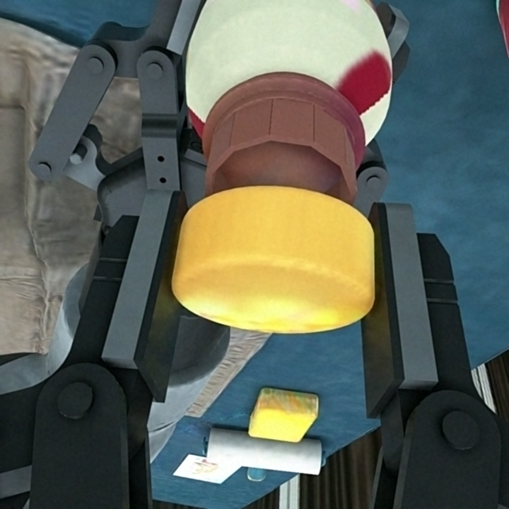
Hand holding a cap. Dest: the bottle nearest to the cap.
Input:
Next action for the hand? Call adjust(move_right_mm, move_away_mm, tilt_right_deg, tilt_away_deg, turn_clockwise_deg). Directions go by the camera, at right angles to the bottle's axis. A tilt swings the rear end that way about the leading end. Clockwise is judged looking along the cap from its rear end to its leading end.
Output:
adjust(-0.5, 0.4, -1, -14, 0)
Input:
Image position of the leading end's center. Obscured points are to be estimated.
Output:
(278, 230)
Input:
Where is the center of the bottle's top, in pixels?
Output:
(278, 198)
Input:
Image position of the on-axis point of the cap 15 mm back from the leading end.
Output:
(274, 299)
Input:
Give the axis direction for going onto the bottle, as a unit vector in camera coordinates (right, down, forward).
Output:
[0.09, -0.78, 0.62]
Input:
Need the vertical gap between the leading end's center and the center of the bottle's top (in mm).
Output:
10 mm
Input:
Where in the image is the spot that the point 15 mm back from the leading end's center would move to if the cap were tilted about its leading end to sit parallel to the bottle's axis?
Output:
(273, 290)
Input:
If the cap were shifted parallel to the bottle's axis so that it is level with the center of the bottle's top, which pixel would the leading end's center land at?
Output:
(281, 197)
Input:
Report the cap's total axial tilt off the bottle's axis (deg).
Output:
14°
